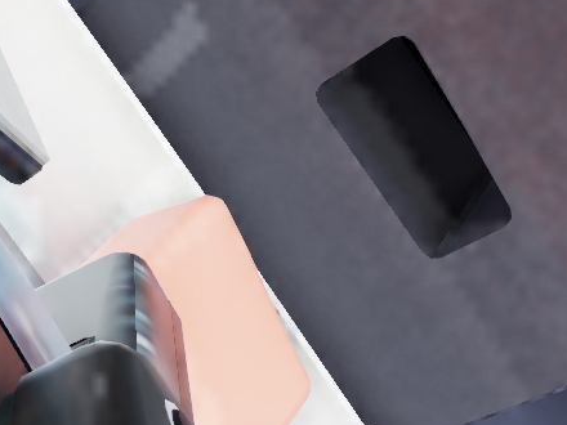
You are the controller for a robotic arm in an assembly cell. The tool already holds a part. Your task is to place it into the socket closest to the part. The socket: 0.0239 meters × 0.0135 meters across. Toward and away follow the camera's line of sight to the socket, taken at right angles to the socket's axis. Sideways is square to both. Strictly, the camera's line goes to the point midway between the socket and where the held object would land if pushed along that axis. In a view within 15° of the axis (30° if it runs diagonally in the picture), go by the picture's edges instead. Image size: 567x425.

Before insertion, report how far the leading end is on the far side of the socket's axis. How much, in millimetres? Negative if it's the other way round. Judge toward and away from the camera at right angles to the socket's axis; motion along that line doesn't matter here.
+7.4
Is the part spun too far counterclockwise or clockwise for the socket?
Clockwise
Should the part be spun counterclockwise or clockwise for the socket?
Counterclockwise
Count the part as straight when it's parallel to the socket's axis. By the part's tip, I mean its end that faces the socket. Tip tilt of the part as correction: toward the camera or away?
As correction, the tip should be tilted 4.2° away from the camera.
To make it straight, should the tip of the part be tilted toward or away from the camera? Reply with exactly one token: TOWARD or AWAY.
AWAY
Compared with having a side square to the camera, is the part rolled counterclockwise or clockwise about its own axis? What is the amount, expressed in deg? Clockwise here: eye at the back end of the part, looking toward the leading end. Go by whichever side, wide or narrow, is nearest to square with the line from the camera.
clockwise, 28.2°
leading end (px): (229, 300)
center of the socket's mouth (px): (417, 152)
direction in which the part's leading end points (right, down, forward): [0.46, -0.55, 0.70]
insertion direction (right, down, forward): [0.44, -0.49, 0.75]
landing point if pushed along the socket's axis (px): (345, 168)
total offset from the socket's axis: 8.9 mm
